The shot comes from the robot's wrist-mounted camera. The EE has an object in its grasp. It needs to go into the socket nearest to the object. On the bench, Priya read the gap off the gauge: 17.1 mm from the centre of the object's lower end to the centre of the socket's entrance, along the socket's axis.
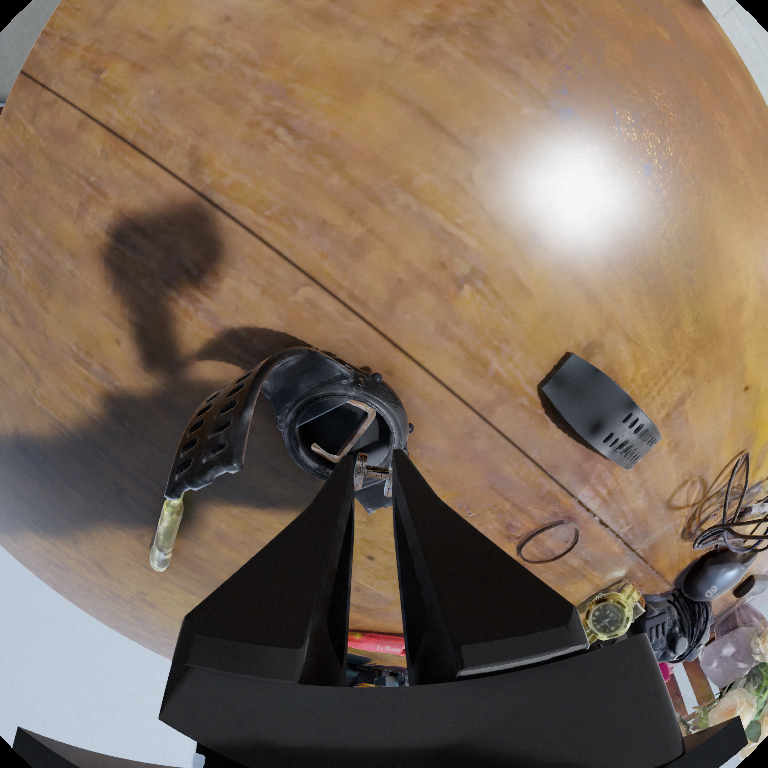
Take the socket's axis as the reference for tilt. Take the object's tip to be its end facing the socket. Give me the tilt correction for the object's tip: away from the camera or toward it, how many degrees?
Toward the camera, 7°
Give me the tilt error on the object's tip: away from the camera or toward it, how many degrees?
Away from the camera, 7°
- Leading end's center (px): (375, 472)
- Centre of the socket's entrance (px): (342, 440)
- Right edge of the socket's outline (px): (391, 445)
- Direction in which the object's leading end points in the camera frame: [-0.03, -0.35, 0.94]
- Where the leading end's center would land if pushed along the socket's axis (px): (376, 441)
